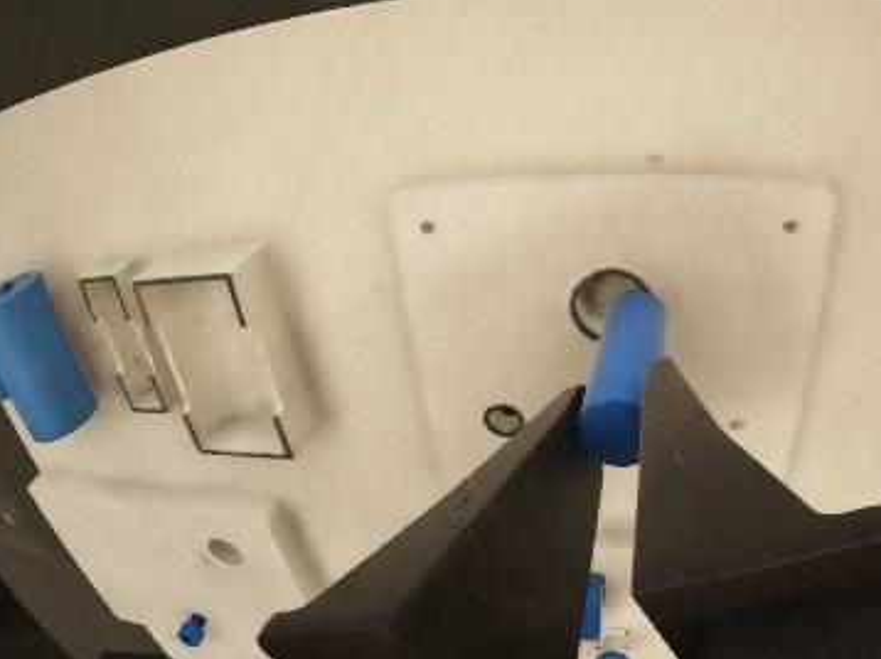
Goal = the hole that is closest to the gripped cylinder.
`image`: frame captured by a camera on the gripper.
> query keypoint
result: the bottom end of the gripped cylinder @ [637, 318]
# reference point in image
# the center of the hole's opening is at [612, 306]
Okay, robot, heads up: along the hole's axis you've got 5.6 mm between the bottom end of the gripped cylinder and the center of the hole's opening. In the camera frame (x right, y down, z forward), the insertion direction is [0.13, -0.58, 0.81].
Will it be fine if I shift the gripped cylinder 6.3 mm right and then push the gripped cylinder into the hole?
No. That move goes the wrong way. Tilt the gripped cylinder's tail end 5° right and 3° away from the camera, pivoting on its leading end. Move the gripped cylinder 6.3 mm left. Then slide it straight in.
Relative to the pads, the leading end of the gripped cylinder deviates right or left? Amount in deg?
0°
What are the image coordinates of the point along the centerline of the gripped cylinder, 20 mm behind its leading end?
[631, 357]
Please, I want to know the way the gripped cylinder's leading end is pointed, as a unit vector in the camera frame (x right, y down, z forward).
[0.21, -0.53, 0.82]
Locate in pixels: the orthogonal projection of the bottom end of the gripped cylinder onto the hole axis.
[611, 317]
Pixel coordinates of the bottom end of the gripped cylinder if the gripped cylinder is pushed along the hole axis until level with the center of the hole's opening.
[636, 307]
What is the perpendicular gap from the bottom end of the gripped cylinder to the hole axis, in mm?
6.3
